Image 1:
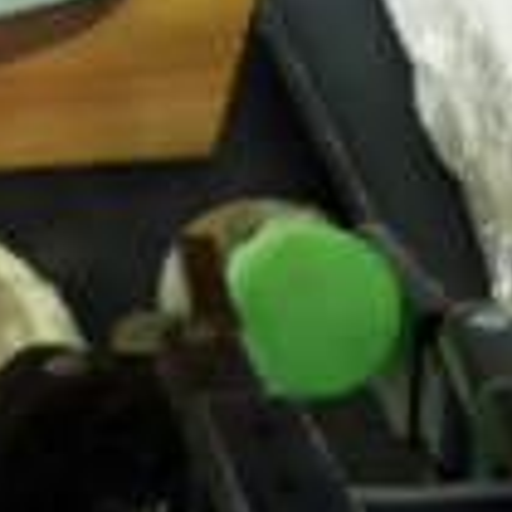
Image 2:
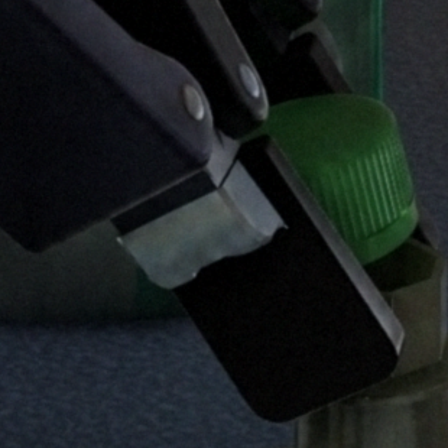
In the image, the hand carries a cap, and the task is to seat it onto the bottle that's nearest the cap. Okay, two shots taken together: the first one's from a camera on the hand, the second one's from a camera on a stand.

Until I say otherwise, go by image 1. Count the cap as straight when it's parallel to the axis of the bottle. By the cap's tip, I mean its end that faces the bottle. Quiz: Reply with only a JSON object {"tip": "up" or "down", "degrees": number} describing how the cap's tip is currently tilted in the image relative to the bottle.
{"tip": "up", "degrees": 12}
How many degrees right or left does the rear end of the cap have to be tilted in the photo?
3° left.
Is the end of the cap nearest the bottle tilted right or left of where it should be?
left
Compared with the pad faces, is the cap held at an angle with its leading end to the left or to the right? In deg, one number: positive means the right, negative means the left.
0
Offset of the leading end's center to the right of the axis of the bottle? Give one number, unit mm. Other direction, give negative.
-0.5
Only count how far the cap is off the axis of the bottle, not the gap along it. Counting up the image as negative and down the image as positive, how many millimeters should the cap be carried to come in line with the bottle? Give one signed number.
-6.7 mm
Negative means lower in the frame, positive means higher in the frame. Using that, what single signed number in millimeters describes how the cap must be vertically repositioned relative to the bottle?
+6.7 mm
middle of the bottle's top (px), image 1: [295, 264]
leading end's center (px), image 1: [296, 301]
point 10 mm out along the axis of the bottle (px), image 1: [304, 256]
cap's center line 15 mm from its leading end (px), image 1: [316, 314]
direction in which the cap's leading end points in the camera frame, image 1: [-0.02, -0.04, 1.00]
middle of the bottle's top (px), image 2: [371, 264]
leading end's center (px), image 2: [324, 236]
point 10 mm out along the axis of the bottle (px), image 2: [371, 196]
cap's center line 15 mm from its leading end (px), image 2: [299, 137]
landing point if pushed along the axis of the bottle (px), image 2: [324, 259]
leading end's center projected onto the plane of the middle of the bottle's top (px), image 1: [294, 303]
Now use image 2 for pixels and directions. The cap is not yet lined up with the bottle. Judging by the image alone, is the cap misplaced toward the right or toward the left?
Toward the left
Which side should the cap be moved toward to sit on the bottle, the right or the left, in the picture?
right
